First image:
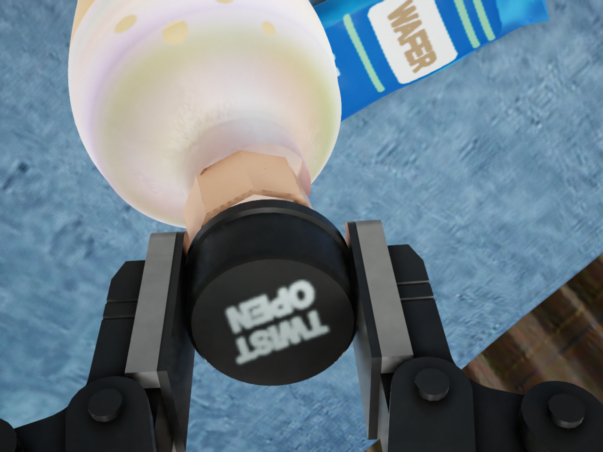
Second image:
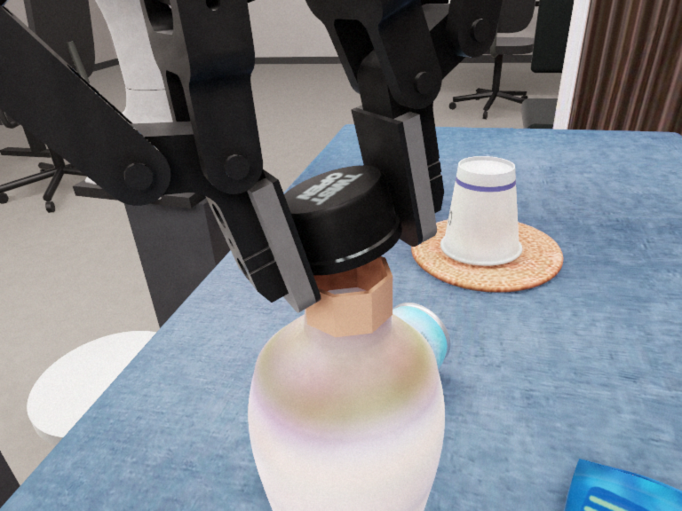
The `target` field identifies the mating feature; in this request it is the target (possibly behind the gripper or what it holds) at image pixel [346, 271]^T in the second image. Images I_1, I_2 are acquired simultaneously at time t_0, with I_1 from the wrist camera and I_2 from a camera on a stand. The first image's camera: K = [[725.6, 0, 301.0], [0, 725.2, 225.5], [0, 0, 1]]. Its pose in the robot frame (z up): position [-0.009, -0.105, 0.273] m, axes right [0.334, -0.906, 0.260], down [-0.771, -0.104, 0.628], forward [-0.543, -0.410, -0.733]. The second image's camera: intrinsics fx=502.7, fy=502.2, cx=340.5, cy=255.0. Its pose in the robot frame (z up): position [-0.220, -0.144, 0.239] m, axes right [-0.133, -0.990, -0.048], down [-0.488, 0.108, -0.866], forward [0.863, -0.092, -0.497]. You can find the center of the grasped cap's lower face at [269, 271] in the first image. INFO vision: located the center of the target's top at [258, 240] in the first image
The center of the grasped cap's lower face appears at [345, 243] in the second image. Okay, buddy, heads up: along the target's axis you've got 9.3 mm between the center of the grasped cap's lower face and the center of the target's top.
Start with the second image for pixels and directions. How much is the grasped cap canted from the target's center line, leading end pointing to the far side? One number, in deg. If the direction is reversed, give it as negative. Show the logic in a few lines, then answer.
Leading end at [345, 243]
10 mm back along its center line: [334, 211]
If it were straight, that would be at [343, 210]
The difference has a component of 0.7 px to the far side
At about 1.54 px/mm, that's 0.7 / 1.54 = 0.5 mm
Its back end leans asin(0.5 / 10) = 3° that way, so its leading end points to the near side
Final answer: -3

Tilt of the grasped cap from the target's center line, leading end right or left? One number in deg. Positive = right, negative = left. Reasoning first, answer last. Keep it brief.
Leading end at [345, 243]
10 mm back along its center line: [334, 211]
If it were straight, that would be at [343, 210]
The difference has a component of 9.2 px left
At about 3.66 px/mm, that's 9.2 / 3.66 = 2.5 mm
Its back end leans asin(2.5 / 10) = 14° that way, so its leading end points right
Final answer: 14
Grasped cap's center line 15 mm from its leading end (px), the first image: [270, 318]
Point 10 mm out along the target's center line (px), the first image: [268, 273]
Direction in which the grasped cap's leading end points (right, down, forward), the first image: [-0.05, -0.52, 0.85]
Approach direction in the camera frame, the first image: [-0.26, -0.63, 0.73]
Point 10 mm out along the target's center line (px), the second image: [344, 240]
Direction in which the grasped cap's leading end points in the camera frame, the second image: [0.30, 0.85, 0.44]
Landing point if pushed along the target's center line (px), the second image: [346, 271]
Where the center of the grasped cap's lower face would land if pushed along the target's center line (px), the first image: [258, 240]
